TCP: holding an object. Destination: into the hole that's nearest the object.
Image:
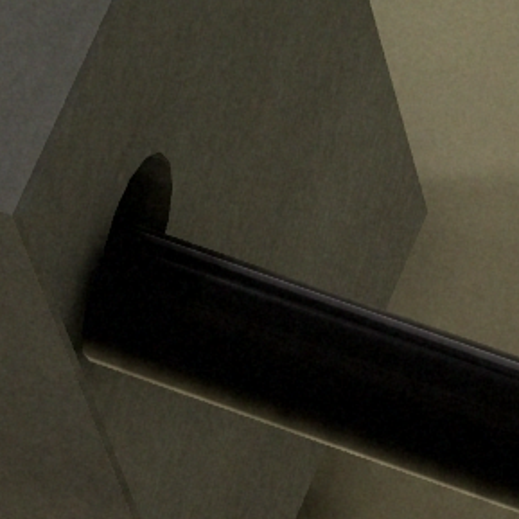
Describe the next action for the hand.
Swing the object's back end 2° toward the top of the picture, pivoting on its leading end. Move the object 5 mm toward the top of the picture and 4 mm further from the camera. Then slide it straight in.

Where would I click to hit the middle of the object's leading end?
(112, 292)

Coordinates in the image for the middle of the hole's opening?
(136, 234)

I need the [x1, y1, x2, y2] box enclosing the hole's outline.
[100, 152, 171, 317]

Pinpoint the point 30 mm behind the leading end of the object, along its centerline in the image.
(457, 412)

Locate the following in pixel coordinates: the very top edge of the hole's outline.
(161, 151)

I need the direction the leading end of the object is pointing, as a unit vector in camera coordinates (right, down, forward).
[-0.91, -0.31, 0.29]

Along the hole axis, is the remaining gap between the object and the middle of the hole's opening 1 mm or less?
yes

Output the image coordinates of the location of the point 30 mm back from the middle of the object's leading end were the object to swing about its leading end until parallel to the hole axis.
(459, 396)

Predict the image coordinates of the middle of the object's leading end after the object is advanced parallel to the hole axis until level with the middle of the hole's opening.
(103, 289)

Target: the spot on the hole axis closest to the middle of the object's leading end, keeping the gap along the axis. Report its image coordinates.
(146, 237)
